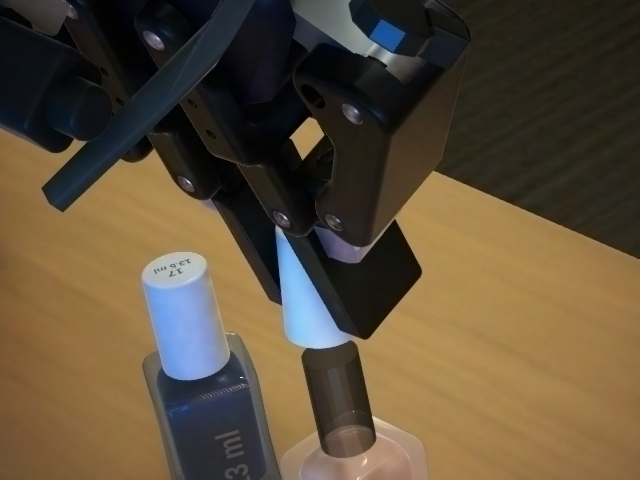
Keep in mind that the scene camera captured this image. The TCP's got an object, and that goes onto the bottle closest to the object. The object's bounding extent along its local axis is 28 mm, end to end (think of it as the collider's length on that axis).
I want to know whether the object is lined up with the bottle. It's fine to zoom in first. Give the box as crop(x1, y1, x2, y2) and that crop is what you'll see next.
crop(270, 290, 380, 400)
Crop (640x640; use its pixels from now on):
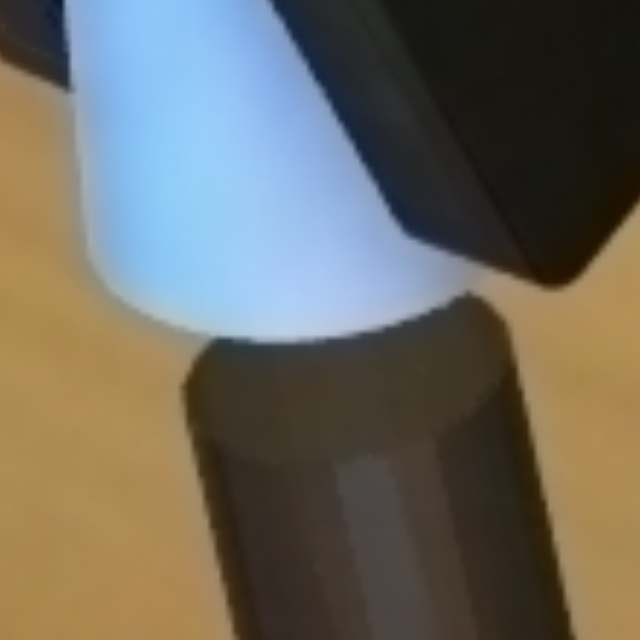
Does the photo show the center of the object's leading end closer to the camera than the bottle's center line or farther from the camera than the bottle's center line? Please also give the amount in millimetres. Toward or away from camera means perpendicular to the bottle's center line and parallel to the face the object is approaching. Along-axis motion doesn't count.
0 mm
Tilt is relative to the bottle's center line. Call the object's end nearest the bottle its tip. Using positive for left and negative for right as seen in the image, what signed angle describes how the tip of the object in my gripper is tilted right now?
6°
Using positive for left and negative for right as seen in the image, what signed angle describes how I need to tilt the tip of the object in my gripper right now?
-6°
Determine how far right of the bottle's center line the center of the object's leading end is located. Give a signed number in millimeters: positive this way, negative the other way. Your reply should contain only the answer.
0
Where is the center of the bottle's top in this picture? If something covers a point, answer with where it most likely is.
(346, 368)
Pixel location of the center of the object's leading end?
(307, 225)
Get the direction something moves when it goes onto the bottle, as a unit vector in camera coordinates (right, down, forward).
[0.18, 0.85, 0.50]
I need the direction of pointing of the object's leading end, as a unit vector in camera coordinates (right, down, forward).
[0.09, 0.87, 0.49]
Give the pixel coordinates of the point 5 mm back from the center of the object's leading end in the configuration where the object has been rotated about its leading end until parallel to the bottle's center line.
(284, 119)
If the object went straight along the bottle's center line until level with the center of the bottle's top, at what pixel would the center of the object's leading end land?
(340, 374)
